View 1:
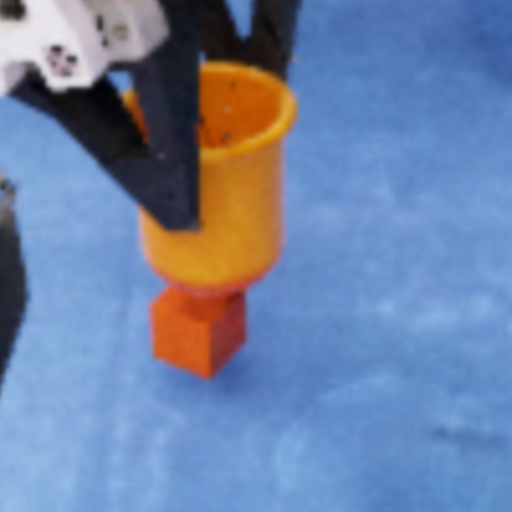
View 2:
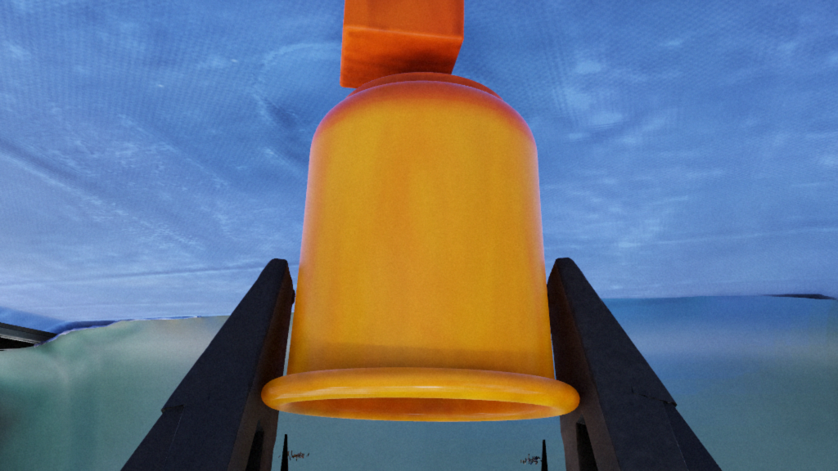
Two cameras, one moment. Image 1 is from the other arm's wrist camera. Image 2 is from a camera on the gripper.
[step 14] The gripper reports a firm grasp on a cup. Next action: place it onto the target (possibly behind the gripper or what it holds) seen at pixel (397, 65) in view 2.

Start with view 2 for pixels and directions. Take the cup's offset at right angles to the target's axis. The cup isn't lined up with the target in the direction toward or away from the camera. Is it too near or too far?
Too far
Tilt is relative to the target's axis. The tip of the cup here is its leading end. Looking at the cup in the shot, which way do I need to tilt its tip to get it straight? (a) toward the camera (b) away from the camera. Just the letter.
a
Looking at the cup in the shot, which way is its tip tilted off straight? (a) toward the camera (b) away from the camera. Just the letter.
b
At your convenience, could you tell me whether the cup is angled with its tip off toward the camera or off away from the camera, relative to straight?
Away
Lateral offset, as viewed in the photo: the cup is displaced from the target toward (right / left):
Right
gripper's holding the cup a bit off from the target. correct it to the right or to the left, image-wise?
to the left
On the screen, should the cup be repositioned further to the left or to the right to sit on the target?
It should be repositioned further to the left.
